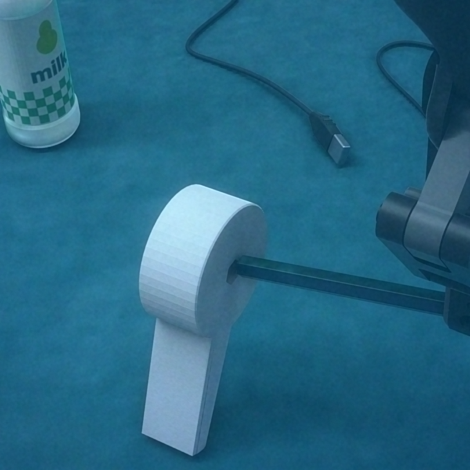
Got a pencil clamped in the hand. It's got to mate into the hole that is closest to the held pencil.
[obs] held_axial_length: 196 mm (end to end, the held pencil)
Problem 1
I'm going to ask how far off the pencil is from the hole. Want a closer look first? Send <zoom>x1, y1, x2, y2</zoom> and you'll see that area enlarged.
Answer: <zoom>220, 210, 340, 330</zoom>
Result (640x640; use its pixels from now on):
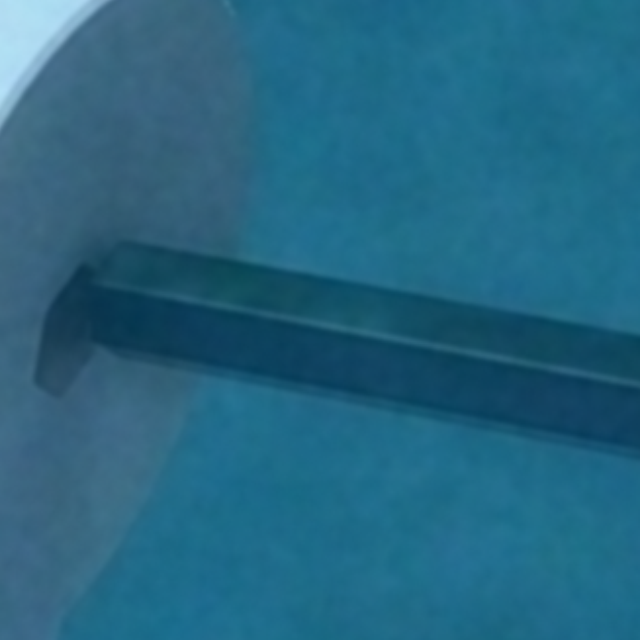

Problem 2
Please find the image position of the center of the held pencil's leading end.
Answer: (117,297)

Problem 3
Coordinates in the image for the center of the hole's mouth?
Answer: (73,328)

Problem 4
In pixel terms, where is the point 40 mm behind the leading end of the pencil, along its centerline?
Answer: (623,394)

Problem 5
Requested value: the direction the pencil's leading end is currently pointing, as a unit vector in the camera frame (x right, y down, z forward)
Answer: [-0.82, -0.14, 0.55]

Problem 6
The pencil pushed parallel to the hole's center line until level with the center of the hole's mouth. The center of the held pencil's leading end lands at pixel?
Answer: (90,287)

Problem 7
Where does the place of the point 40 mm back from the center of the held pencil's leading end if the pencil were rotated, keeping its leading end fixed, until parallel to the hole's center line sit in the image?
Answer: (639,491)

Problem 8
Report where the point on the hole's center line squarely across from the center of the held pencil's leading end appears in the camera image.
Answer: (100,339)

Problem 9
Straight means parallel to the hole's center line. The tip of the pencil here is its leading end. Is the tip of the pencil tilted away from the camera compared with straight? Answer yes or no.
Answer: yes

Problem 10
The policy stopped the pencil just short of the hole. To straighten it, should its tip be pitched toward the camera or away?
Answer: Its tip should be pitched toward the camera.

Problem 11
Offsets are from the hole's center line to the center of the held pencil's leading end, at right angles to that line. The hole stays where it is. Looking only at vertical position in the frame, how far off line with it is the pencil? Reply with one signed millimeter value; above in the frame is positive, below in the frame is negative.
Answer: +3.1 mm

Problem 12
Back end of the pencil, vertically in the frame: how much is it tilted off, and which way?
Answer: 8°, up

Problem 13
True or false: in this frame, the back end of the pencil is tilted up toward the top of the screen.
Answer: True
